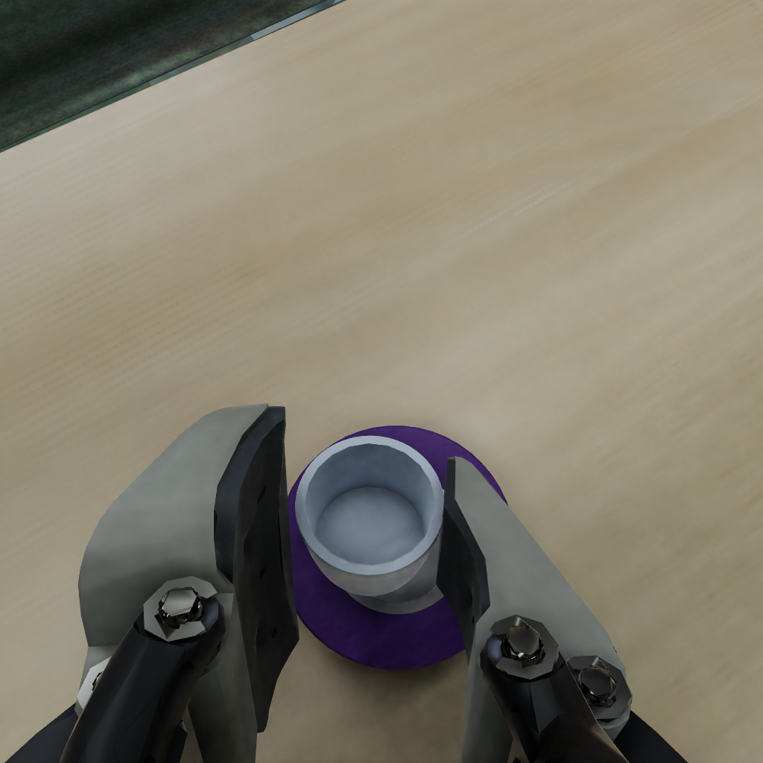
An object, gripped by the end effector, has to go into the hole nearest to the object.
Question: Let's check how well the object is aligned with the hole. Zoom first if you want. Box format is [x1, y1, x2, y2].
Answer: [250, 370, 510, 630]
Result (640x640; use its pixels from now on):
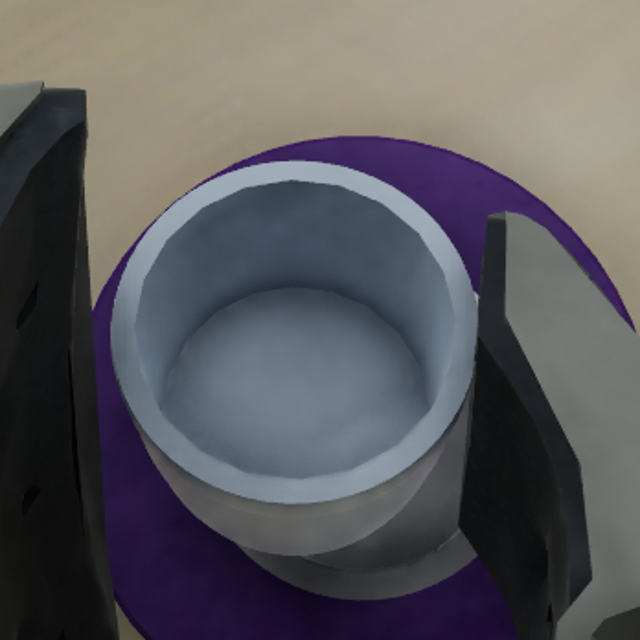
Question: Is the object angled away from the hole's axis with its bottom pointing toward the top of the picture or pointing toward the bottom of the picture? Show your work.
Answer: Bottom at [295, 421]
20 mm back along its center line: [295, 335]
If it were straight, that would be at [295, 391]
The difference has a component of 57.9 px toward the top of the picture
At about 12.59 px/mm, that's 57.9 / 12.59 = 4.6 mm
Its top leans asin(4.6 / 20) = 13° that way, so its bottom points toward the bottom of the picture
=> down
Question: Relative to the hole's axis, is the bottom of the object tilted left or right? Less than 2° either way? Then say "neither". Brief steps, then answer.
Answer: Bottom at [295, 421]
20 mm back along its center line: [295, 335]
If it were straight, that would be at [295, 391]
The difference has a component of 0.2 px left
At about 12.5 px/mm, that's 0.2 / 12.5 = 0.0 mm
Its top leans asin(0.0 / 20) = 0° that way
=> neither
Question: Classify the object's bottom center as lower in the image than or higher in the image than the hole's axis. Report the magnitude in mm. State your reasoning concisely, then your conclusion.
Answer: Bottom at [295, 421], hole at [361, 417]
Gap along the axis ≈ 11.3 mm
Pushed straight in, it lands at [295, 434]
Its miss has a component of 17.1 px toward the bottom of the picture
Scale that way ≈ 10.45 px/mm
Offset = 17.1 / 10.45 = 1.6 mm
=> lower, 1.6 mm
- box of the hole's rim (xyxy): [217, 274, 506, 569]
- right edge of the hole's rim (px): [507, 417]
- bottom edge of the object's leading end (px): [294, 560]
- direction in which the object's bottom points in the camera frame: [-0.01, 0.55, 0.83]
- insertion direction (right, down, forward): [-0.01, 0.34, 0.94]
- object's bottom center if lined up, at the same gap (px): [366, 402]
